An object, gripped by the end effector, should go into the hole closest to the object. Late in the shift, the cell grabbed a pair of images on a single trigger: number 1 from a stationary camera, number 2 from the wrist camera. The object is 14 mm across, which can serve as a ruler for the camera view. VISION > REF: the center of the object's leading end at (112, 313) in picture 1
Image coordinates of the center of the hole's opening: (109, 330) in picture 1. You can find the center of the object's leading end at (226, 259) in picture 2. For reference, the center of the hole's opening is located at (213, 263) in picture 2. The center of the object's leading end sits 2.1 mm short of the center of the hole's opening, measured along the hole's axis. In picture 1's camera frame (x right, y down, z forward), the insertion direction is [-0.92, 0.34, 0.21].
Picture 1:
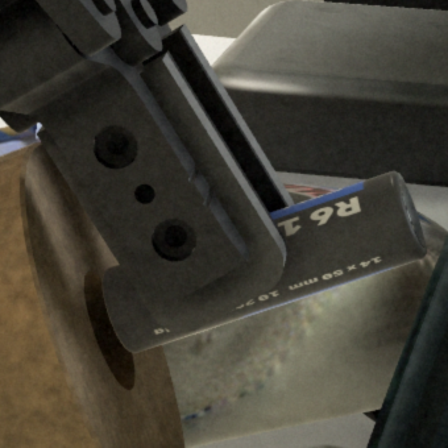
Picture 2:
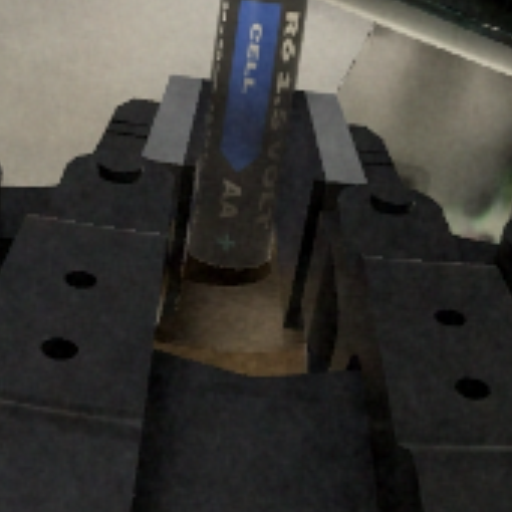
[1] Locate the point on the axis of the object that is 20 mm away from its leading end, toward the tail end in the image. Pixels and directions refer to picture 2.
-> (244, 146)

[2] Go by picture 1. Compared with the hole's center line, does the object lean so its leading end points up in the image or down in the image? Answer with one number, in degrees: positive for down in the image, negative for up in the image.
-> -1

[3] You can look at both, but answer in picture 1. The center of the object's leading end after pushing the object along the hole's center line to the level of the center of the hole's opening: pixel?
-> (100, 318)

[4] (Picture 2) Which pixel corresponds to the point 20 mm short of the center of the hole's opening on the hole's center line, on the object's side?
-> (227, 152)

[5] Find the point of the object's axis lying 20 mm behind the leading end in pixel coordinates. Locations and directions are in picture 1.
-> (231, 273)

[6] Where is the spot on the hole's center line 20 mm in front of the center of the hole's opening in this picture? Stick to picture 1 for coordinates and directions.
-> (227, 288)

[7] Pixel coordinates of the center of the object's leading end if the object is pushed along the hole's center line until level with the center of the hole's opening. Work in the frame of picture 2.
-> (225, 270)

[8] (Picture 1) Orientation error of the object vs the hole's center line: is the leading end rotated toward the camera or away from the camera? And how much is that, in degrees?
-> 1 deg away

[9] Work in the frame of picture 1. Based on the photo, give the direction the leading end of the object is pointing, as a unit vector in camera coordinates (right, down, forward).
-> [-0.92, 0.32, 0.23]

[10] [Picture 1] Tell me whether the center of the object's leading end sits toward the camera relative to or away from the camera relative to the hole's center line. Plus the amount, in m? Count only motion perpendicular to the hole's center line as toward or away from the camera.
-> 0.0028 m toward

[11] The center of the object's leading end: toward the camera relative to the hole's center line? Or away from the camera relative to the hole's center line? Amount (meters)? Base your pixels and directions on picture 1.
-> 0.0028 m toward
